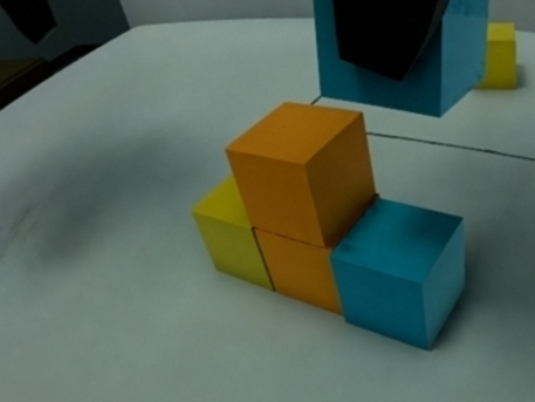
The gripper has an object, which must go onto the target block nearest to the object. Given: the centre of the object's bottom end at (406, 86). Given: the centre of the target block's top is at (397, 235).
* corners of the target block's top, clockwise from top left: (377, 196), (464, 216), (421, 283), (327, 255)
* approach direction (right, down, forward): [0.15, 0.71, 0.68]
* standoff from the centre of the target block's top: 63.3 mm
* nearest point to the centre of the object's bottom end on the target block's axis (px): (376, 88)
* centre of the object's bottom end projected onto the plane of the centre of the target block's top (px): (422, 234)
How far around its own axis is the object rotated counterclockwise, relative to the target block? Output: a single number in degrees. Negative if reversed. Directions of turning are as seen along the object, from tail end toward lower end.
1
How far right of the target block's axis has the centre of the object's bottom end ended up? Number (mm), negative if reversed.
9.7
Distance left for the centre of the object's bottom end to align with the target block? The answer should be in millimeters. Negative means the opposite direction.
9.7
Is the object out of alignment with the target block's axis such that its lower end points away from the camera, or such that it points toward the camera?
toward
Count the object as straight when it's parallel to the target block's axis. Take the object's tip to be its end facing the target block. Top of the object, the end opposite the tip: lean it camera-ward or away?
Camera-ward
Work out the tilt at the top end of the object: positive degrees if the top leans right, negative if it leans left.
+6°
